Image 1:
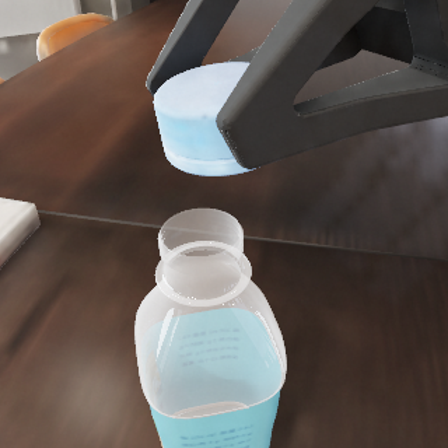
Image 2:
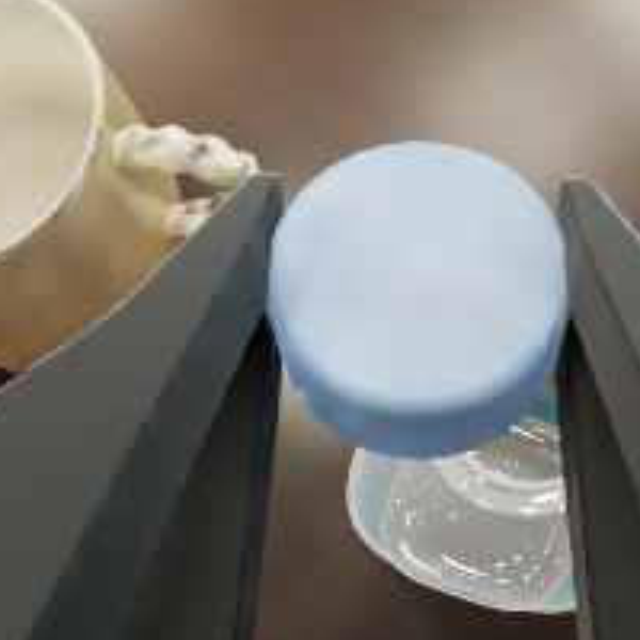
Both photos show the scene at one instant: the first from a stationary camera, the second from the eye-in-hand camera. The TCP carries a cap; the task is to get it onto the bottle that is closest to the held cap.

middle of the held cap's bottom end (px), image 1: [226, 142]
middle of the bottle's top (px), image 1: [200, 232]
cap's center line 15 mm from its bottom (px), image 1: [217, 86]
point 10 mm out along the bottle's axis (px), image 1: [198, 205]
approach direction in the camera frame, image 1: [0.10, 0.83, 0.55]
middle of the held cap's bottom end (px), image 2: [419, 328]
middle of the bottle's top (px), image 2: [534, 393]
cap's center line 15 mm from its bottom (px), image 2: [418, 270]
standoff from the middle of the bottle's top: 37 mm
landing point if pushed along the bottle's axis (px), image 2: [423, 397]
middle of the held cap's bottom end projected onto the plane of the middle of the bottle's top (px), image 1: [230, 257]

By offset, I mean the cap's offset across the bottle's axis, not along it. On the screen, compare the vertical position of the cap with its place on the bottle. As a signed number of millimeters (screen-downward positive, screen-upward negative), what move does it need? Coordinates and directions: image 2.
-1 mm

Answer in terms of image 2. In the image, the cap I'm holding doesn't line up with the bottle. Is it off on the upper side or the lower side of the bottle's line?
lower

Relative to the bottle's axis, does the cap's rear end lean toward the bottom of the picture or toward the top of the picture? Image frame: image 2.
up

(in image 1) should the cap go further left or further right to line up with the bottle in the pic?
further left
